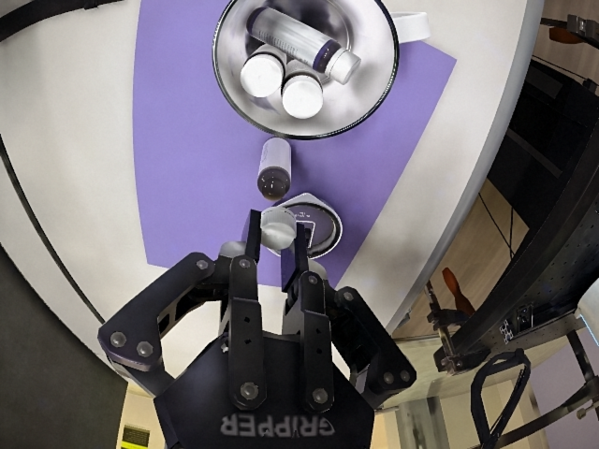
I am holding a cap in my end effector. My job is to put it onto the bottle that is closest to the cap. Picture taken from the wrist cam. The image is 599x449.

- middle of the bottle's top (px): [273, 191]
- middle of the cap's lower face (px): [277, 220]
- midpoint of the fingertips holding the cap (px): [272, 228]
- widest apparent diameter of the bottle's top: 24 px
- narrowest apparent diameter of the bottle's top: 19 px
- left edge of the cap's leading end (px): [258, 219]
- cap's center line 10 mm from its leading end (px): [276, 232]
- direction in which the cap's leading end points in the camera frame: [-0.04, -0.68, 0.73]
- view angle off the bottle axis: 35°
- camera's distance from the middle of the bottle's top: 19.4 cm
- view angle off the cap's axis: 42°
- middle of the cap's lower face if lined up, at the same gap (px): [271, 226]
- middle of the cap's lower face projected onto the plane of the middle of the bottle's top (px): [278, 186]

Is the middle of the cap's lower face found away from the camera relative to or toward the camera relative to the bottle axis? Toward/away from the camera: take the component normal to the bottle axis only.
toward

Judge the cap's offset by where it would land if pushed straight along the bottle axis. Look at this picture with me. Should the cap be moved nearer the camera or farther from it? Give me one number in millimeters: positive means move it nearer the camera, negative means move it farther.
-4.7 mm

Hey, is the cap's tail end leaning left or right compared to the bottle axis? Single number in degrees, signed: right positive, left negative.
0

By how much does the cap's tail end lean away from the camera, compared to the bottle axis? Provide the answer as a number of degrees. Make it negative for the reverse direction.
1
